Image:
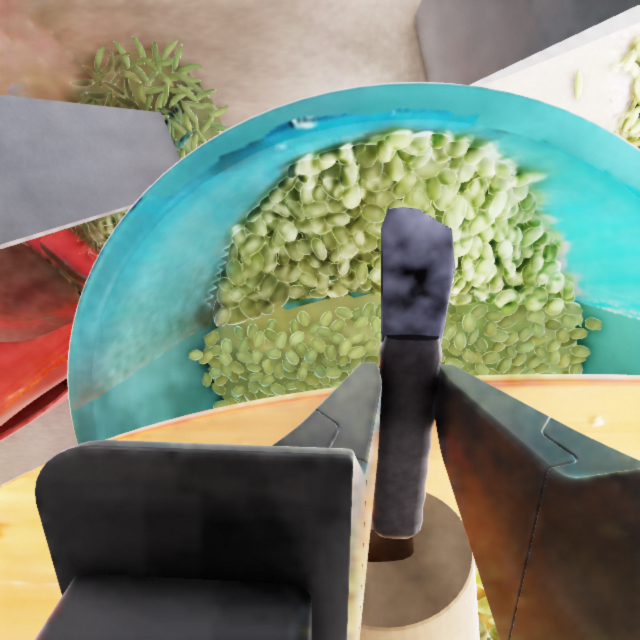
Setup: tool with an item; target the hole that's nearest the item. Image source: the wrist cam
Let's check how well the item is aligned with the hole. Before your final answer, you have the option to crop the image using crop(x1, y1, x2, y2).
crop(290, 340, 570, 620)
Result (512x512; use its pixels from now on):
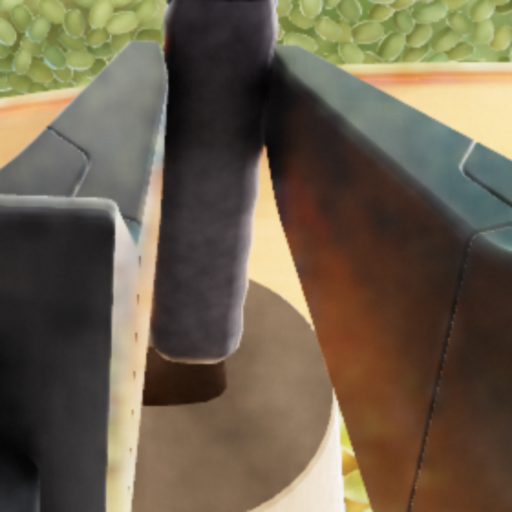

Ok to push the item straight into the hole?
Not yet. Swing the item's rear end 10° left, pivoting on its leading end. Shift the item 0.31 cm left and 0.29 cm away from the camera. Then guide it straight in.

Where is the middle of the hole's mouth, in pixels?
(173, 373)

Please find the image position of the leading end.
(190, 351)

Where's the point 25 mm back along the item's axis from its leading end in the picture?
(203, 221)

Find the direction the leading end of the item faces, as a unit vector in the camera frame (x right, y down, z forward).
[-0.01, 0.92, 0.39]

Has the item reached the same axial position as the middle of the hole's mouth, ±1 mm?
no

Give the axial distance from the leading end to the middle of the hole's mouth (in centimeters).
0.73 cm

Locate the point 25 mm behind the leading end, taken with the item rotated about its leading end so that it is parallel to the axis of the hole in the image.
(171, 220)

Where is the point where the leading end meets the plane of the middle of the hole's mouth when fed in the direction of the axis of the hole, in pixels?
(195, 386)

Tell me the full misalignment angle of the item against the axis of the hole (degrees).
10°
